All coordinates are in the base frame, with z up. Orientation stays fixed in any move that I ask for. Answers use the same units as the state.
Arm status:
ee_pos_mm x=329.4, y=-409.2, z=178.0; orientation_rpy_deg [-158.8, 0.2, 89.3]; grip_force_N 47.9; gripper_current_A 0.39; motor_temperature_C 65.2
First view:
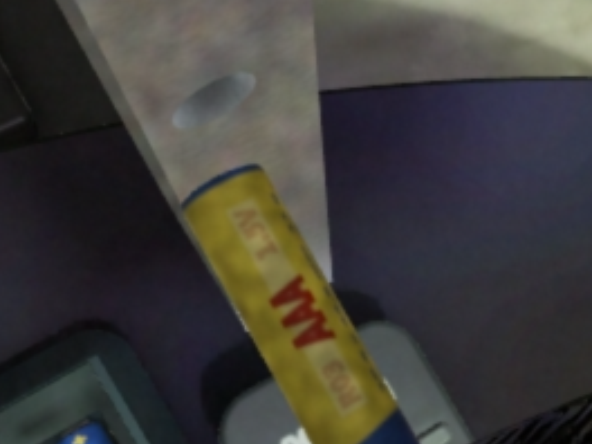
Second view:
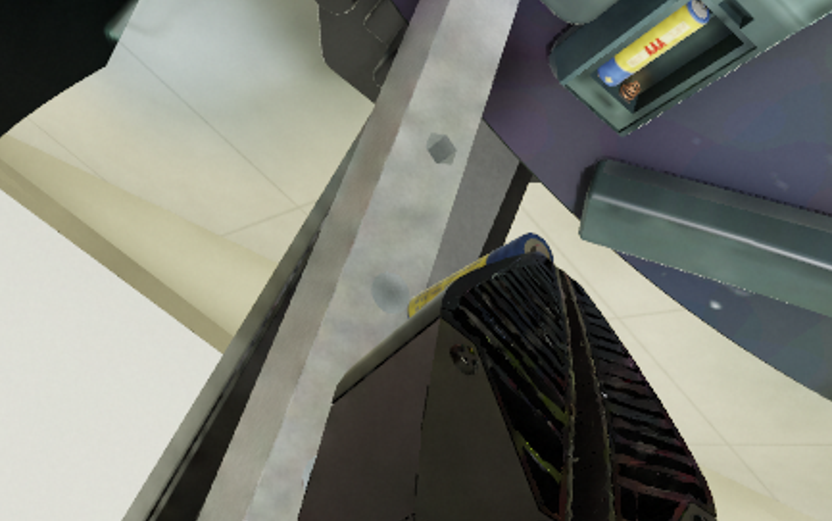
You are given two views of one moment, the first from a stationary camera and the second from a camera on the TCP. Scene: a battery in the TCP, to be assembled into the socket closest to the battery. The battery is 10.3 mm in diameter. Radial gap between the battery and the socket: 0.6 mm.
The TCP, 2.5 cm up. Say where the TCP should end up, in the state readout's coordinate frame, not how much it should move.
x=329.4, y=-409.2, z=203.0
